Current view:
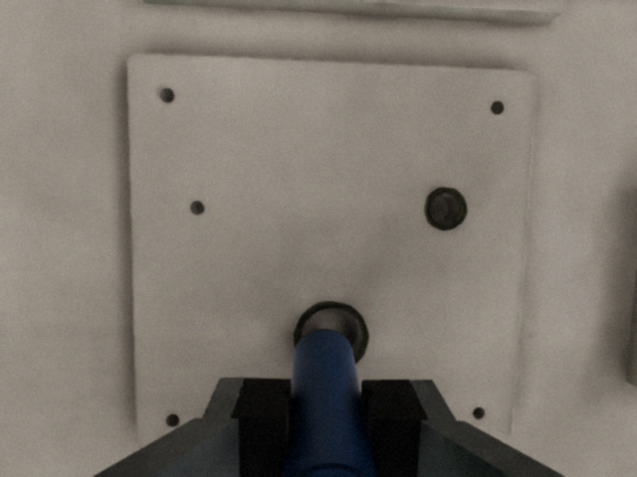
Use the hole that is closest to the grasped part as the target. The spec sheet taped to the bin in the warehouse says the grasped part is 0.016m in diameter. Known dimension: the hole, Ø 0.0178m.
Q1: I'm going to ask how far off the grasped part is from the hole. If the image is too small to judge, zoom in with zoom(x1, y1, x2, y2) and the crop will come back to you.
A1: zoom(170, 217, 430, 477)
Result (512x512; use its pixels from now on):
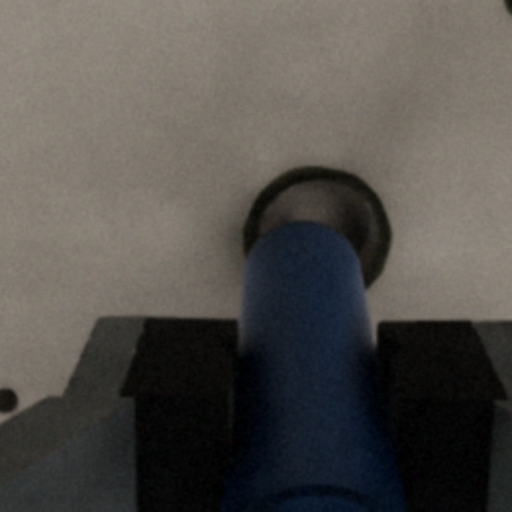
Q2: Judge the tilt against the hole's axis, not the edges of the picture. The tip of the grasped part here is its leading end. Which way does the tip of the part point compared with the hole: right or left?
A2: Right
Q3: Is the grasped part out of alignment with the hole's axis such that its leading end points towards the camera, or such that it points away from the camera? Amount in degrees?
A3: 6° towards
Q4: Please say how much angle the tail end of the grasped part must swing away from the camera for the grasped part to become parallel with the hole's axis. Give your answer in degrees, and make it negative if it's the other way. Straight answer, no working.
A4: -6
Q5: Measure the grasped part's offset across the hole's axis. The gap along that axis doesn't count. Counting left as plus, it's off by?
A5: 3 mm
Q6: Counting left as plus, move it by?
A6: -3 mm
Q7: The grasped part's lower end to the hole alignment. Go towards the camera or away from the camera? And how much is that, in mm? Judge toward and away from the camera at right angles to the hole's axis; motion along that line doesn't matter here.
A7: 1 mm towards
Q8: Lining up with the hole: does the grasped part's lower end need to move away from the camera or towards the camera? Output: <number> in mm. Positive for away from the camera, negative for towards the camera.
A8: -1
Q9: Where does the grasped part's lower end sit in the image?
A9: (302, 272)
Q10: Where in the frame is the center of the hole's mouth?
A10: (318, 239)
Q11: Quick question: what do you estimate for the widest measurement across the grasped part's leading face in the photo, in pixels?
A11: 116
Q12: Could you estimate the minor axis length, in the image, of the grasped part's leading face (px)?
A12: 105
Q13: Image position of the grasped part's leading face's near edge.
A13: (286, 220)
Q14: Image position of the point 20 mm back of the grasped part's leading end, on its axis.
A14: (306, 358)
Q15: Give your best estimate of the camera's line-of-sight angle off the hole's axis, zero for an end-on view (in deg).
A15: 20
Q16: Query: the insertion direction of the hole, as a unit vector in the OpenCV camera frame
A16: [-0.08, -0.10, 0.99]
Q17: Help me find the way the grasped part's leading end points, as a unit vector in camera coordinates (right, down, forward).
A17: [-0.01, -0.22, 0.98]
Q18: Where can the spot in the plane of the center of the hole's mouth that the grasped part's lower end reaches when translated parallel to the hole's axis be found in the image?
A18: (297, 254)
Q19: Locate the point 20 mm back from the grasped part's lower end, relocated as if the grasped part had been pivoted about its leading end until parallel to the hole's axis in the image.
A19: (318, 339)
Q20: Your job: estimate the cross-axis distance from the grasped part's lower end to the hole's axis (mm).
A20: 4
